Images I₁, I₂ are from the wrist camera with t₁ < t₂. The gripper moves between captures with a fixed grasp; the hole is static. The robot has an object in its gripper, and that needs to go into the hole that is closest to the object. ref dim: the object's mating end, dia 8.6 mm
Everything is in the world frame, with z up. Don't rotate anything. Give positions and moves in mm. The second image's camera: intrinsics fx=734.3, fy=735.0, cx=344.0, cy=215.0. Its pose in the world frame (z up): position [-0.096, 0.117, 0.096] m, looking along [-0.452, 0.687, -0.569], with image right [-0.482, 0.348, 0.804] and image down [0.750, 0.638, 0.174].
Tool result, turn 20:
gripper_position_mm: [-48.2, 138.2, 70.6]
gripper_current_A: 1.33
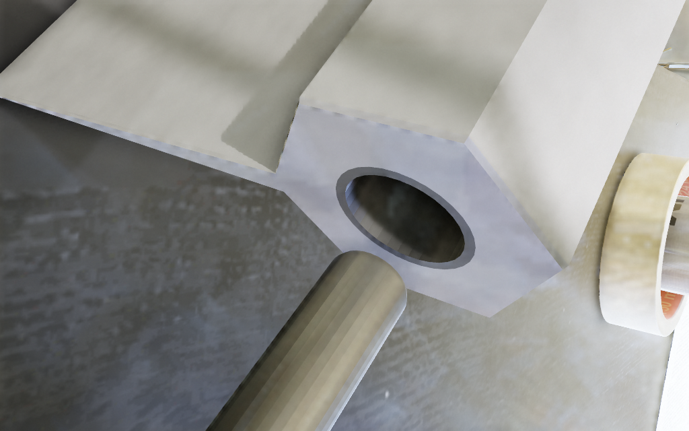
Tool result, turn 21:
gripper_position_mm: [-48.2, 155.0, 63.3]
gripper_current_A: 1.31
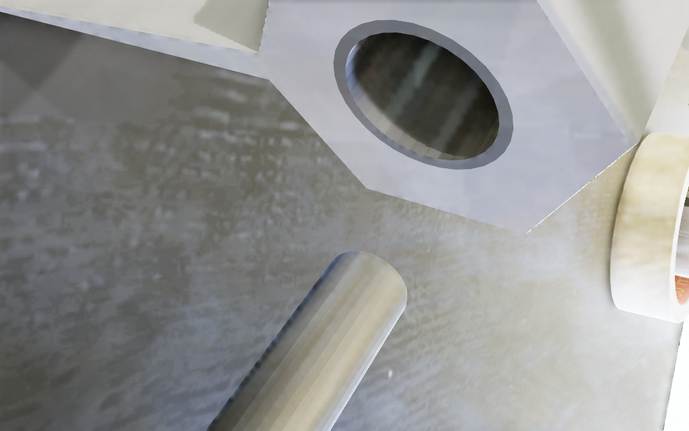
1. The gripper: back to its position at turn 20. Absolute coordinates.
[-48.2, 138.2, 70.6]
